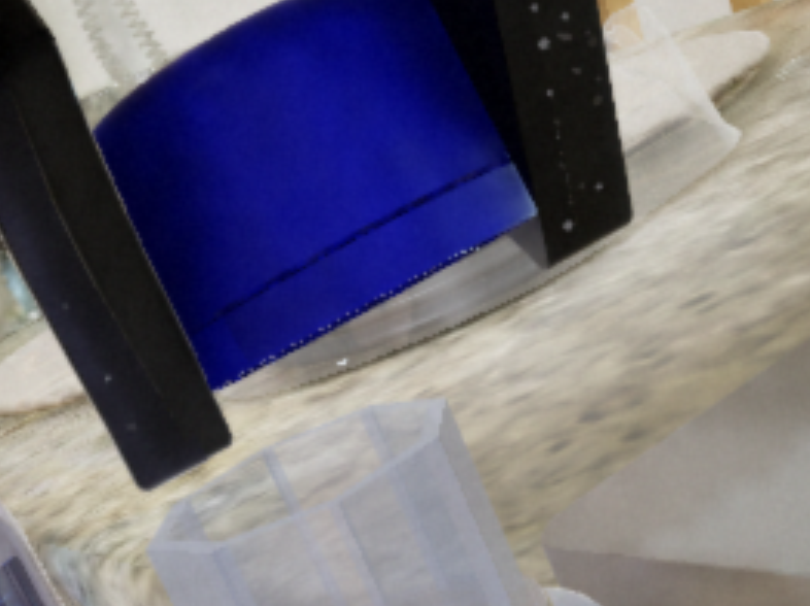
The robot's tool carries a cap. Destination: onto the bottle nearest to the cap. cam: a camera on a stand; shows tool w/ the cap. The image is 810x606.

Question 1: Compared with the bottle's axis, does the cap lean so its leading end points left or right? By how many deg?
4° right
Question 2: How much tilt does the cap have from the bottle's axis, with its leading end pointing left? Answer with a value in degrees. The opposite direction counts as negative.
-4
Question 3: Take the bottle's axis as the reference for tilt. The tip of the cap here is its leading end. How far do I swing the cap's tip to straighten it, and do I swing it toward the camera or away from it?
11°, away from the camera
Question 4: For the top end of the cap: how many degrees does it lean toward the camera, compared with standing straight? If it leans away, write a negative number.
-11°
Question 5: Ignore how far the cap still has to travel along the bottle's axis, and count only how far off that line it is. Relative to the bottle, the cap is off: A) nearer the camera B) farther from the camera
B
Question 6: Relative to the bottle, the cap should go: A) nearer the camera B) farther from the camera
A
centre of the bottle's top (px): (296, 472)
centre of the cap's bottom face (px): (365, 309)
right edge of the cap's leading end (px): (537, 214)
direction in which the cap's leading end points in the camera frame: [0.48, 0.87, 0.11]
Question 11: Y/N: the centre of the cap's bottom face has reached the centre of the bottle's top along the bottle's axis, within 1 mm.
no
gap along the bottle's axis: 6.8 mm
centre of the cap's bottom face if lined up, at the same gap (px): (256, 386)
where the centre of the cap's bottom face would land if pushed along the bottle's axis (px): (400, 390)
